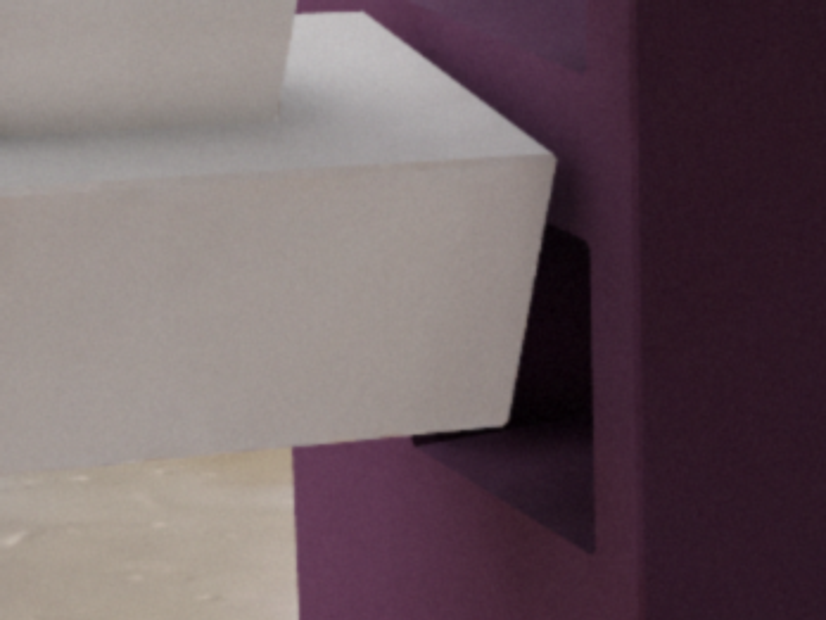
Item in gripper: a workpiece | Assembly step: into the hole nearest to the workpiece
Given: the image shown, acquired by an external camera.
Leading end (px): (436, 214)
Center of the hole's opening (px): (496, 349)
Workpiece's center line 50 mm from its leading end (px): (65, 240)
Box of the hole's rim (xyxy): [401, 151, 595, 557]
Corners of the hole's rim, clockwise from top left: (401, 151), (589, 243), (595, 557), (411, 444)
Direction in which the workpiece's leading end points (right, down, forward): [0.83, -0.09, 0.55]
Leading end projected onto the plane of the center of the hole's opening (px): (479, 208)
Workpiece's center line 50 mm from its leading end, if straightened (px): (49, 274)
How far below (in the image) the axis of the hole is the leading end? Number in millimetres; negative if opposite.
-17.2
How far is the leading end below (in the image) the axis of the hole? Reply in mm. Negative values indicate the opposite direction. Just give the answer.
-17.2
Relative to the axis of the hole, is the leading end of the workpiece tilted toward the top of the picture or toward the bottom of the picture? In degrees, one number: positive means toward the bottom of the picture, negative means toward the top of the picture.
4
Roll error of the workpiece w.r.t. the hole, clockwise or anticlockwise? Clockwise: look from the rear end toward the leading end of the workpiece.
Clockwise
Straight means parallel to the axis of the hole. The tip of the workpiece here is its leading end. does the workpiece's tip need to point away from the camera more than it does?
no
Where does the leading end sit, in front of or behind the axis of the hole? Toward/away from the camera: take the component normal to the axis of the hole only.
In front
